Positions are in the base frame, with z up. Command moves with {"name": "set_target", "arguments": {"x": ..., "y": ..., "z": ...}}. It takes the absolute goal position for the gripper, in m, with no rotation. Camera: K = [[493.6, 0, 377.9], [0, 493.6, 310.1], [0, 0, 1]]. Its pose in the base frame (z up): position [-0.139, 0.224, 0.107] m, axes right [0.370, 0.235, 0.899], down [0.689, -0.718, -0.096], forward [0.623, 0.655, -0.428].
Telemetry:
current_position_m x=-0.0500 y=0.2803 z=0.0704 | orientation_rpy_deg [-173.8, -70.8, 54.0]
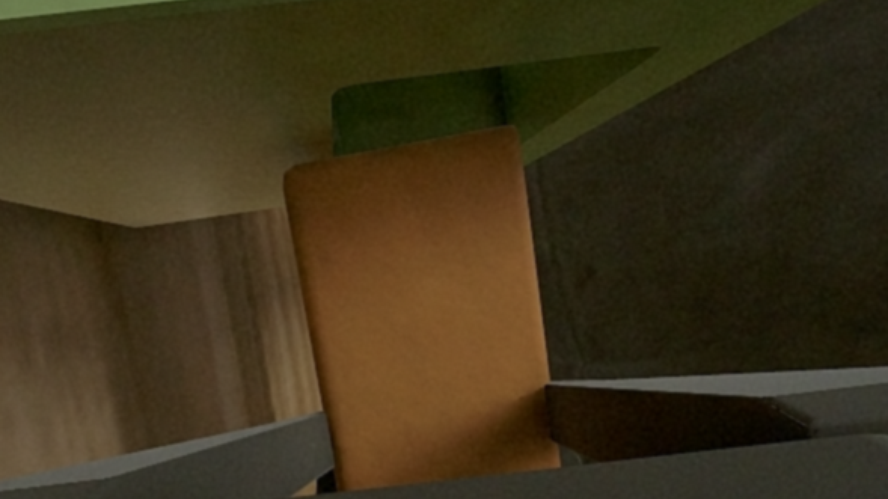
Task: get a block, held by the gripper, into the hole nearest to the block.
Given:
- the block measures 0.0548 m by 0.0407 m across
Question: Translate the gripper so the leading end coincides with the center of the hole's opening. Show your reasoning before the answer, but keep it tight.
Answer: Now at x=-0.0500 y=0.2803 z=0.0704
Move by x=-0.0073 y=-0.0044 z=0.0139
x: -0.0500 - 0.0073 = -0.0573
y: 0.2803 - 0.0044 = 0.2759
z: 0.0704 + 0.0139 = 0.0843
So: {"name": "set_target", "arguments": {"x": -0.0573, "y": 0.2759, "z": 0.0843}}
